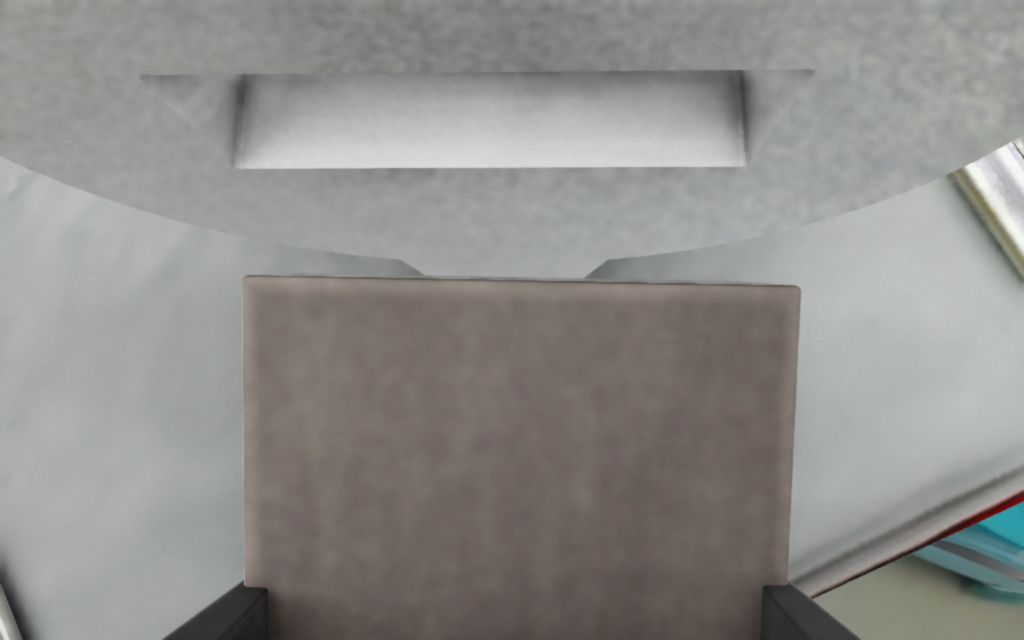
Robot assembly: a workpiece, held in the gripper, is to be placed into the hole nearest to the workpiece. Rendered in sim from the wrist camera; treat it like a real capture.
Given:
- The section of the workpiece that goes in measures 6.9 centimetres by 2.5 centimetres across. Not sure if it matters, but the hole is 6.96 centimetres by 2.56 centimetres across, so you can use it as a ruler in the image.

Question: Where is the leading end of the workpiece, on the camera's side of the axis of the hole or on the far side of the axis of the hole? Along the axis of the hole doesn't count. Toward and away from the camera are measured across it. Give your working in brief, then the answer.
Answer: Leading end at (520, 278), hole at (480, 126)
Gap along the axis ≈ 14.3 mm
Pushed straight in, it lands at (521, 181)
Its miss has a component of 53.3 px away from the camera
Scale that way ≈ 3.01 px/mm
Offset = 53.3 / 3.01 = 17.7 mm
Answer: Far side
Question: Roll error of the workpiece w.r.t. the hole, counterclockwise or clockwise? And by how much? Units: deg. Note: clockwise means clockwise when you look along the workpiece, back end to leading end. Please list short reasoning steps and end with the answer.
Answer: Across its leading end, its midline runs from (274, 273) to (770, 283)
Matched to the hole, that would run from (275, 273) to (771, 283)
So it's rolled about 1° clockwise
Answer: 1° clockwise
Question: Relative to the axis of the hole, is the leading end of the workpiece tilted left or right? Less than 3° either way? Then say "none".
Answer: none
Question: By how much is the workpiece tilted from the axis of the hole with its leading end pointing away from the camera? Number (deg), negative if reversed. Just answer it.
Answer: -14
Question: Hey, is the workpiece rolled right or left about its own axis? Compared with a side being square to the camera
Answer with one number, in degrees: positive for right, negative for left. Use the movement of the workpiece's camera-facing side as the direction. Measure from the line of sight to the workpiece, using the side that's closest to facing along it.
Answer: -1
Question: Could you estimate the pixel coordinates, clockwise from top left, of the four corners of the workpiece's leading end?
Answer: (239, 274), (302, 272), (744, 281), (803, 285)
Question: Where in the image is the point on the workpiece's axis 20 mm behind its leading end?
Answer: (517, 420)
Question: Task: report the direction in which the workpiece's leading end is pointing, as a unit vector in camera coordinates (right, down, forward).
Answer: [0.02, -1.00, -0.07]
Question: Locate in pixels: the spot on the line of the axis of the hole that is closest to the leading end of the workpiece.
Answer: (478, 242)
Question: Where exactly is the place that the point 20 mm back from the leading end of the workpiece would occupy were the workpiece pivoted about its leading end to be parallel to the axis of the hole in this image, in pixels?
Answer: (519, 423)
